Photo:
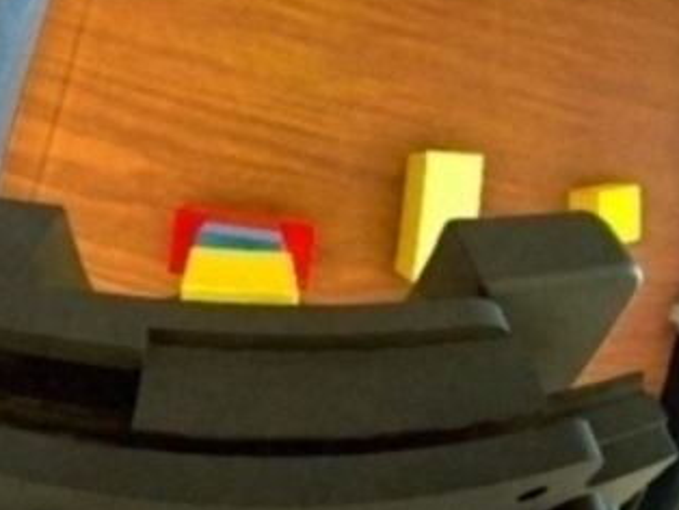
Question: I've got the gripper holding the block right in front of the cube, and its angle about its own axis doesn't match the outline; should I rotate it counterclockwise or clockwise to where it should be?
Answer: Rotate it 4° clockwise.
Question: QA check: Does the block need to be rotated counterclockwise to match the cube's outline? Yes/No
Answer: No
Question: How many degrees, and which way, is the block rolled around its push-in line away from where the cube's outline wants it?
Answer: 4° counterclockwise.
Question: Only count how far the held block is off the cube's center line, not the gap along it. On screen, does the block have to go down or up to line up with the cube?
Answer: Up
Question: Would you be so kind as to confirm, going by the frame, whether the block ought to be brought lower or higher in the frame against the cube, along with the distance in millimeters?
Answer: Higher, 1.8 mm
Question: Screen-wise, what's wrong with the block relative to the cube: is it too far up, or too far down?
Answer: It's too far down on the screen.
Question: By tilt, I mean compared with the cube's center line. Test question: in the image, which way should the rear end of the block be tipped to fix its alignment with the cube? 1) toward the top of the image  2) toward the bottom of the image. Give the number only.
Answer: 1
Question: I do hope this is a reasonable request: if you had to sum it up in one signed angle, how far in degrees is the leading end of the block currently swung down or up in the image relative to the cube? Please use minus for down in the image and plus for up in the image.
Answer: +12°
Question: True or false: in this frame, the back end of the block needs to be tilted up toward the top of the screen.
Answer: True
